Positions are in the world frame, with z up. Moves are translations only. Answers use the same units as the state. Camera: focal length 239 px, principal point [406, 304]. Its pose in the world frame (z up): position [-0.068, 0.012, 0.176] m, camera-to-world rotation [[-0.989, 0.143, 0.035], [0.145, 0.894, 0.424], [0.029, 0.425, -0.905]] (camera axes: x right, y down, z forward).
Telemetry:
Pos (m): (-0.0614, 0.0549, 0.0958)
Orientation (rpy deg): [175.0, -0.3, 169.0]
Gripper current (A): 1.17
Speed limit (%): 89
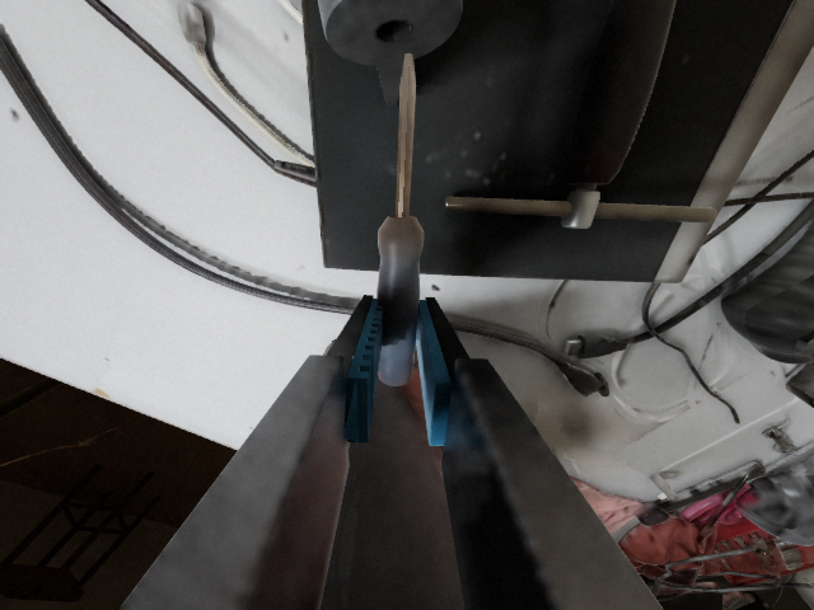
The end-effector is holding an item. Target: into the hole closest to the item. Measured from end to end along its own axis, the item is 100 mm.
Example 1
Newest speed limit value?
89%
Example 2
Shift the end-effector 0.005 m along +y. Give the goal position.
(-0.0614, 0.0599, 0.0958)
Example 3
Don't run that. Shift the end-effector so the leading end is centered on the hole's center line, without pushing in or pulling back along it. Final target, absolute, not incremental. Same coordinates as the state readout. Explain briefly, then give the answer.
Now at (-0.0614, 0.0549, 0.0958)
Move by (0.0032, -0.0001, 0.0015)
x: -0.0614 + 0.0032 = -0.0582
y: 0.0549 - 0.0001 = 0.0548
z: 0.0958 + 0.0015 = 0.0973
So: (-0.0582, 0.0548, 0.0973)
